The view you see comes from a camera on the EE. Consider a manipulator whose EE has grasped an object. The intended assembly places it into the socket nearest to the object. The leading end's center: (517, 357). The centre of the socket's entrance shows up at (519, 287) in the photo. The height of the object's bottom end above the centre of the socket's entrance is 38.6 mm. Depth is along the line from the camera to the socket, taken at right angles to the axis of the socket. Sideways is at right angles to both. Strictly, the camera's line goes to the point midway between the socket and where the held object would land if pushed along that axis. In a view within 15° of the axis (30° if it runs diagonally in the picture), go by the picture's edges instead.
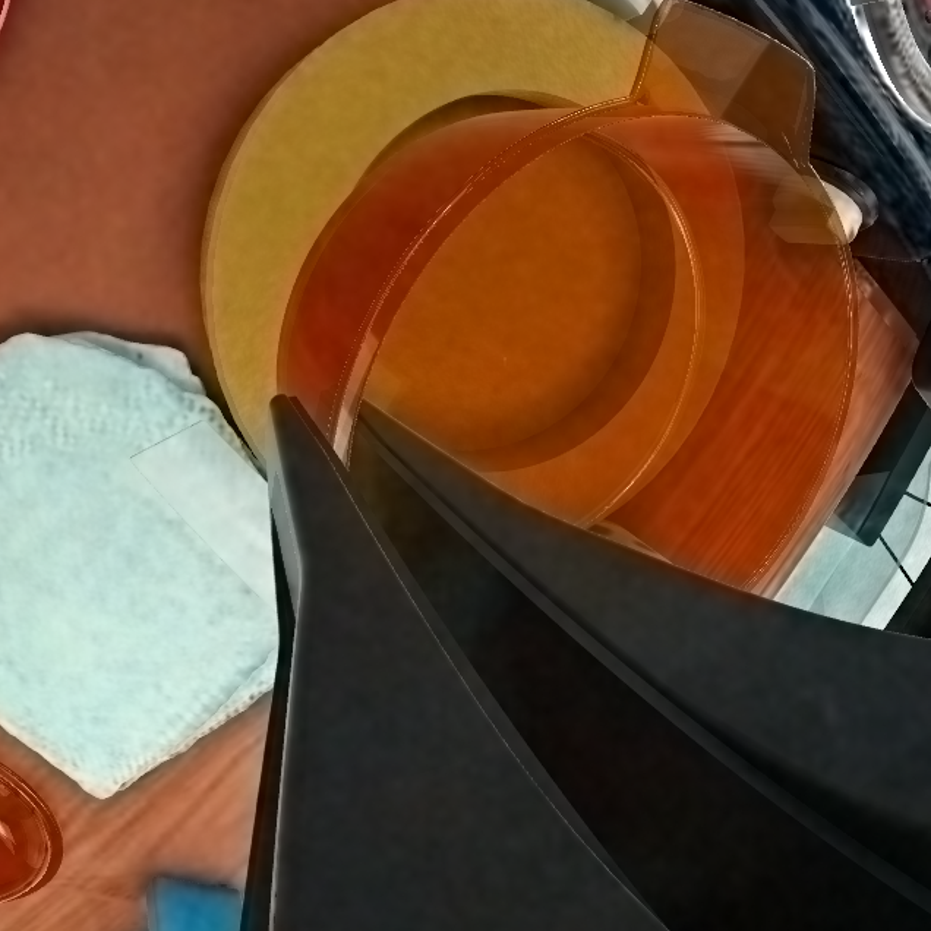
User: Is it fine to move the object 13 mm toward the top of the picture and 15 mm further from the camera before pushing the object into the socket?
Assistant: Not yet. Tilt the object's rear end 2° toward the top of the picture and 5° nearer to the camera, pivoting on its leading end. Then make that move, and slide it straight in.
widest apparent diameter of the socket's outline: 387 px
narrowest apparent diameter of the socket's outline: 343 px
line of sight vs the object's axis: 35°
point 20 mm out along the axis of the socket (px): (563, 301)
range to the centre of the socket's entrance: 17.4 cm
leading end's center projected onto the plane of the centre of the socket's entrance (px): (439, 315)
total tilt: 5°
